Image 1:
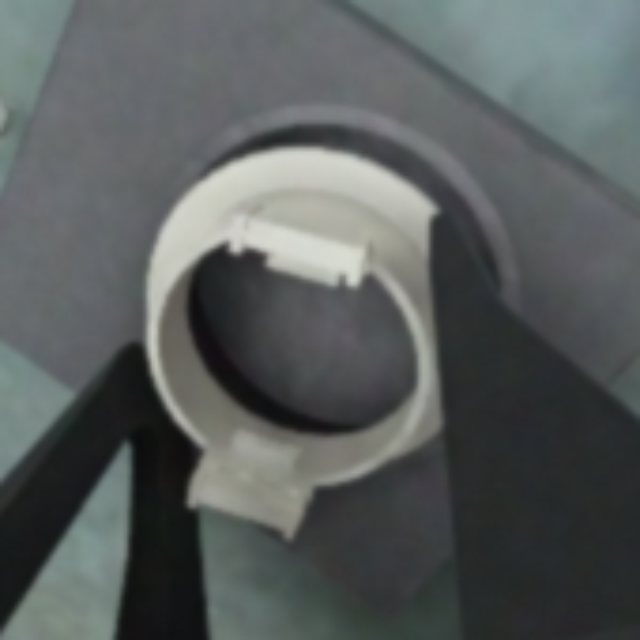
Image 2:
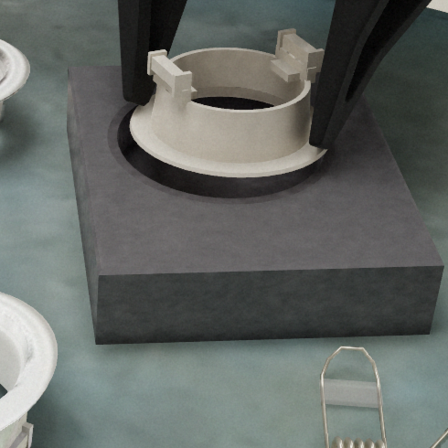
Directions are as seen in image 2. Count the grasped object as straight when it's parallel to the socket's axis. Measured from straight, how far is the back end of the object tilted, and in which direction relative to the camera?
5°, away from the camera
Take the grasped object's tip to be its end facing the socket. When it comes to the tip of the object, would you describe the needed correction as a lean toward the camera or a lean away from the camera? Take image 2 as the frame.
Away
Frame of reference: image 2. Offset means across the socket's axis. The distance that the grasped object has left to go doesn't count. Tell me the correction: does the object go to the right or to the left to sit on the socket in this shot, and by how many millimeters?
To the left, 3 millimeters
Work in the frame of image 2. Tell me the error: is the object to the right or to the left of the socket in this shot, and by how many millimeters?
To the right, 3 millimeters
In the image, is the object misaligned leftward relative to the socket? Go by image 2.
No
